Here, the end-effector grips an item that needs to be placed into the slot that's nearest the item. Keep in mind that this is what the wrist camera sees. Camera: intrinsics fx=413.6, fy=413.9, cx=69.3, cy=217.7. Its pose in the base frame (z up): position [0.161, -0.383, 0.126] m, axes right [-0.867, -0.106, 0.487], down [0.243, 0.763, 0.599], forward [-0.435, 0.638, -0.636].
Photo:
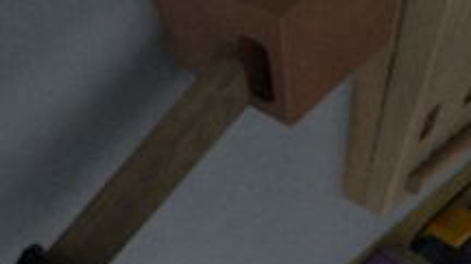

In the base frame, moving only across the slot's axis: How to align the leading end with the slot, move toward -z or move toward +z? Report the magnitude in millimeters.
+z, 9 mm
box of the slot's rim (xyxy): [237, 36, 274, 103]
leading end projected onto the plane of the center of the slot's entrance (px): (238, 76)

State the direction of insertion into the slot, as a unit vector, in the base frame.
[-0.78, -0.63, 0.00]
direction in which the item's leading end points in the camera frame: [0.66, -0.75, -0.02]
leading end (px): (235, 78)

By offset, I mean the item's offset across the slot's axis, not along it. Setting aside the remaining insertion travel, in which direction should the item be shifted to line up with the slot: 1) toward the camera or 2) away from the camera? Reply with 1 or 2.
1

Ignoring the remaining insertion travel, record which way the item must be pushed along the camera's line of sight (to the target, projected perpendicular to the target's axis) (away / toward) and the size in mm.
Toward, 11 mm

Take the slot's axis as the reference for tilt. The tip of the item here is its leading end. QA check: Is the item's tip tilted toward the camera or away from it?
The tip is tilted 2° away from the camera.

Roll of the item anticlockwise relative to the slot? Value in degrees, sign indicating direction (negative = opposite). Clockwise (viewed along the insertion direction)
-4
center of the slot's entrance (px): (256, 71)

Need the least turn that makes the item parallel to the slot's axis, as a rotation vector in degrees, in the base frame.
[-4, 5, -3]
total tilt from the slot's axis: 7 degrees
